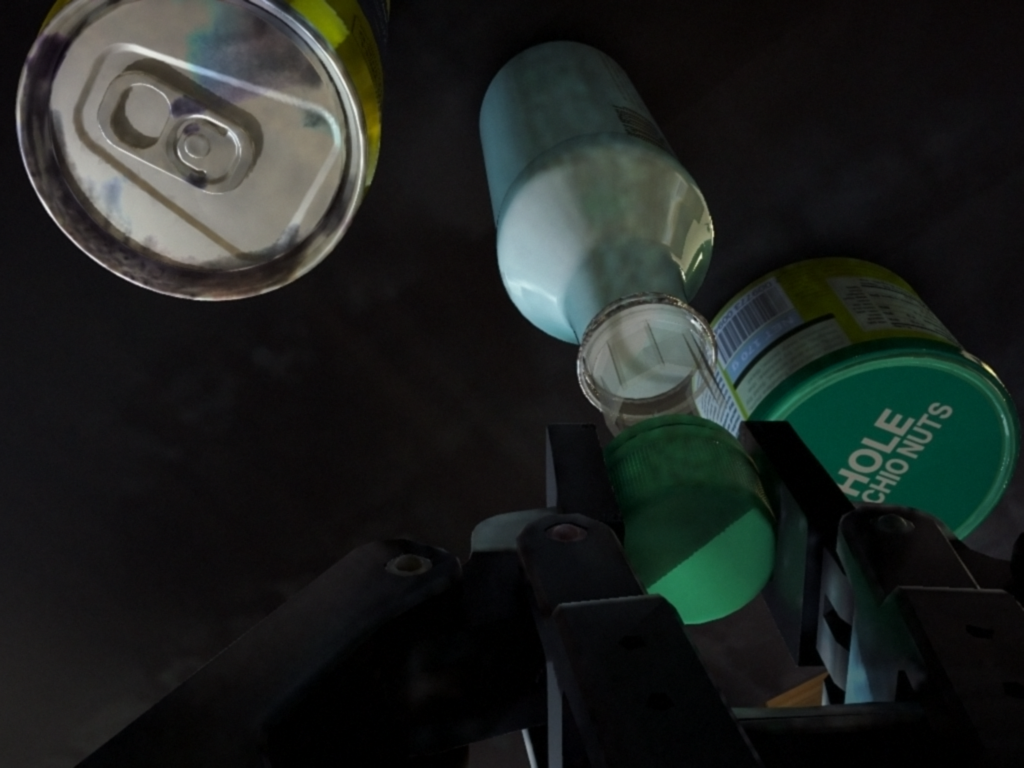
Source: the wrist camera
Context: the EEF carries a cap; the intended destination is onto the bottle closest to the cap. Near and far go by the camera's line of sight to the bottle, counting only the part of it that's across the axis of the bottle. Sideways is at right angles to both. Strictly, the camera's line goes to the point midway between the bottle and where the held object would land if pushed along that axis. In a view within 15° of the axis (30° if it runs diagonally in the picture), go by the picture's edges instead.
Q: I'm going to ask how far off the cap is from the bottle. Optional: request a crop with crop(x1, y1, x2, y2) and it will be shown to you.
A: crop(490, 290, 830, 630)
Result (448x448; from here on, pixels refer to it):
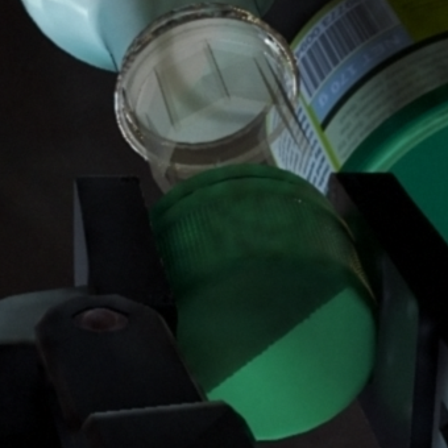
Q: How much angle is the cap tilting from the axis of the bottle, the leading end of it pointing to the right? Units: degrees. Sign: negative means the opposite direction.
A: 1
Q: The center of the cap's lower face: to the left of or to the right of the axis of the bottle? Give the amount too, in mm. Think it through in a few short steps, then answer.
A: Leading end at (237, 255), bottle at (233, 164)
Gap along the axis ≈ 20.6 mm
Pushed straight on, it lands at (205, 159)
Its miss has a component of 24.7 px to the left
Scale that way ≈ 7.79 px/mm
Offset = 24.7 / 7.79 = 3.2 mm
So: 3.2 mm left
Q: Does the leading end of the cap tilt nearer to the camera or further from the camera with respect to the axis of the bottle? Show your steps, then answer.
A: If it were straight, the cap would be seen about 39° from end-on
It's seen about 33° from end-on
Its back end leans 39 - 33 = 6° nearer to the camera, so its leading end points further from the camera
So: Further
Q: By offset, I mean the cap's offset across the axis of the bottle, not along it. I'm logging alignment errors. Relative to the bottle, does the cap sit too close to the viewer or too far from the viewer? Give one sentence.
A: It sits too close to the viewer.
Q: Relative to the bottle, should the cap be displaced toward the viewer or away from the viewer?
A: Away from the viewer
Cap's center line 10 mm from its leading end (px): (252, 303)
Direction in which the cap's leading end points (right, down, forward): [-0.03, -0.45, 0.89]
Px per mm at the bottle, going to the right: 7.8
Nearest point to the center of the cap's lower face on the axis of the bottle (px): (268, 260)
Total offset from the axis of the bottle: 3.8 mm
